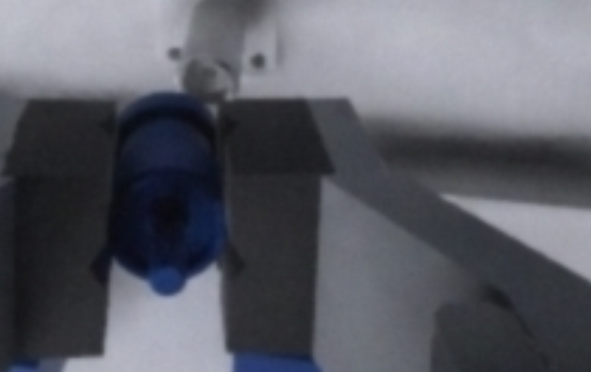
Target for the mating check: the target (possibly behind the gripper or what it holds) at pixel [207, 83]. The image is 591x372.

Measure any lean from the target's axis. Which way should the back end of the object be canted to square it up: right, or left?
It should be canted left.

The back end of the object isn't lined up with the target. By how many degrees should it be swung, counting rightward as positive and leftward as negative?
-7.9°

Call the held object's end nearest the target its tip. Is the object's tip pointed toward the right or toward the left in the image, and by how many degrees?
Toward the left, 7.9°

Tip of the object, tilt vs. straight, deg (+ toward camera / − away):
-10.0°

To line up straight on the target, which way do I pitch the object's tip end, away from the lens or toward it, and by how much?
Toward the lens, 10.0°

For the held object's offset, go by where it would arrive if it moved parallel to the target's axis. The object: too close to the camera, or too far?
Too far

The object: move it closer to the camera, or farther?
Closer

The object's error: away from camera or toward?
Away from the camera.

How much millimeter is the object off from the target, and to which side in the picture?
3.5 mm to the left

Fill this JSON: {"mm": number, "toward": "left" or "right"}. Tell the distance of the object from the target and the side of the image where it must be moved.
{"mm": 3.5, "toward": "right"}

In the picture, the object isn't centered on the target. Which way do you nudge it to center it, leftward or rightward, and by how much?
Rightward, 3.5 mm
